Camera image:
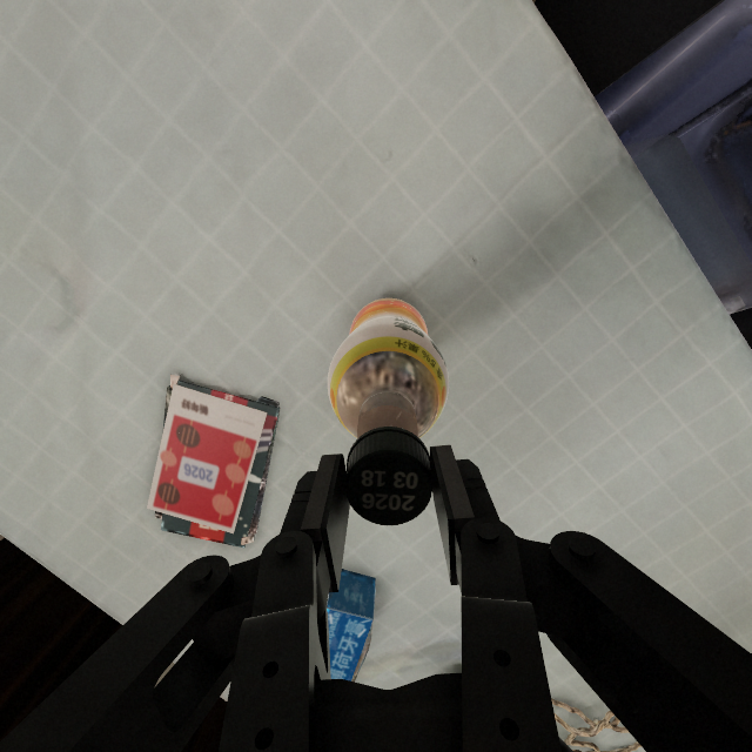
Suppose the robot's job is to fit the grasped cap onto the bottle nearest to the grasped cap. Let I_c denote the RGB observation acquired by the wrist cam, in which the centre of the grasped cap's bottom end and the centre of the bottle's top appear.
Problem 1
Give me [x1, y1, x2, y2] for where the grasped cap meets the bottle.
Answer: [310, 390, 450, 530]
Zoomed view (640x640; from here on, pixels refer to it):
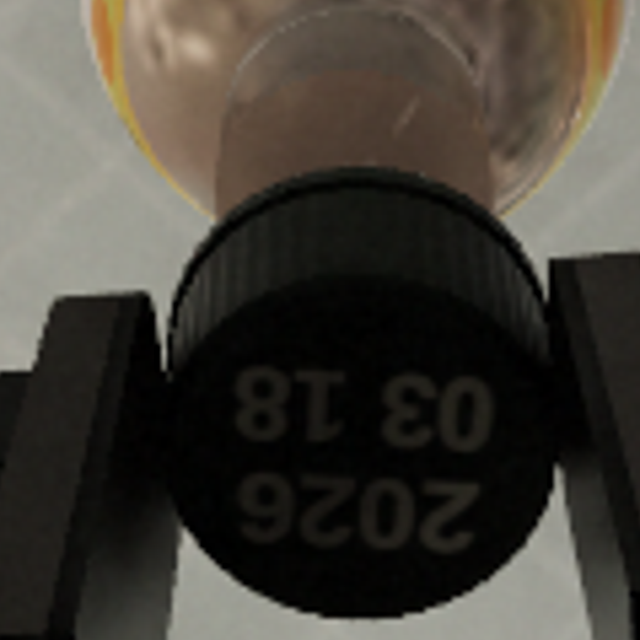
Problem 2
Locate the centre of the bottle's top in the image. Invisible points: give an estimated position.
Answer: (353, 199)
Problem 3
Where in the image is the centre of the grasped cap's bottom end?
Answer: (359, 338)
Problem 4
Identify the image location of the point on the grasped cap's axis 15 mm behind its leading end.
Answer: (360, 447)
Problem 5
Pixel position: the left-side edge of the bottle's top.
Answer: (212, 199)
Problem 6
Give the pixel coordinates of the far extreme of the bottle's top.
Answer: (354, 325)
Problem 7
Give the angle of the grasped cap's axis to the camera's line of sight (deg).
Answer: 30.8 degrees
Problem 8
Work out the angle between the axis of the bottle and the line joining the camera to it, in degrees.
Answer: 25.9 degrees
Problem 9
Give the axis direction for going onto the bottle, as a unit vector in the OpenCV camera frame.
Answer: [0.03, -0.30, 0.95]
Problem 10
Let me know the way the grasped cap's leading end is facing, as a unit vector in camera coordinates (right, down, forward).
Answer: [0.03, -0.31, 0.95]
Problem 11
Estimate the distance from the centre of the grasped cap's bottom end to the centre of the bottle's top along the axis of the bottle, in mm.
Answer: 18.5 mm
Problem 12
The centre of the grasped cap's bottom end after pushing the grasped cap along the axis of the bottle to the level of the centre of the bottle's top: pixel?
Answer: (358, 231)
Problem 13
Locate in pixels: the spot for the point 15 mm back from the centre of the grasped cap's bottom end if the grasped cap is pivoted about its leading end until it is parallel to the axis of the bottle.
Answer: (360, 446)
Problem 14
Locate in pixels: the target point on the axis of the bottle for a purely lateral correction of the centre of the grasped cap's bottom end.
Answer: (353, 302)
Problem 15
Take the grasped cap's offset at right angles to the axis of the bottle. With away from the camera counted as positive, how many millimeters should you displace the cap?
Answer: -3.2 mm
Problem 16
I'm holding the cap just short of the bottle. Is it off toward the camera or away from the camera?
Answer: It's off away from the camera.
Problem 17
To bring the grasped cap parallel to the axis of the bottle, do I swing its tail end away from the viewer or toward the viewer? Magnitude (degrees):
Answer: toward, 0.6 degrees
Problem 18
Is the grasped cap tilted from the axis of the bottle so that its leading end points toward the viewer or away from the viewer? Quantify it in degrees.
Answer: toward, 0.6 degrees
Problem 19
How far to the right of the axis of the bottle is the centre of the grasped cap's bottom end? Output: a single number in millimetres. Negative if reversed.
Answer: 0.5
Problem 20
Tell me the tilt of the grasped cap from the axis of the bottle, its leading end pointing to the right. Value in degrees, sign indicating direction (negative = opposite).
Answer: -0.1
